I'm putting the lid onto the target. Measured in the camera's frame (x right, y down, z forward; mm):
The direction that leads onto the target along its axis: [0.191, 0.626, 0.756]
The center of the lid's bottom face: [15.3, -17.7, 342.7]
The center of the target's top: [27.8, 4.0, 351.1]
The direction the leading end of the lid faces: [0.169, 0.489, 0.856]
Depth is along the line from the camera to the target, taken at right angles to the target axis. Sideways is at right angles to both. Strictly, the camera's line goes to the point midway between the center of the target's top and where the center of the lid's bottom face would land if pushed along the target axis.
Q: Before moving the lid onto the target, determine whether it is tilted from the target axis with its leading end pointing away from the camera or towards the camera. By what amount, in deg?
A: away, 10°
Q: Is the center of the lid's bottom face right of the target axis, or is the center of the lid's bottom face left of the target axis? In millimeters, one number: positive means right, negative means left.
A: -6.9
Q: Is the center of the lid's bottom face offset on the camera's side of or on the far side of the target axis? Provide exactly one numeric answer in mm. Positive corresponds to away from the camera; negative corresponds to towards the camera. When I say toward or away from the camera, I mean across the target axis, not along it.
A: +12.3
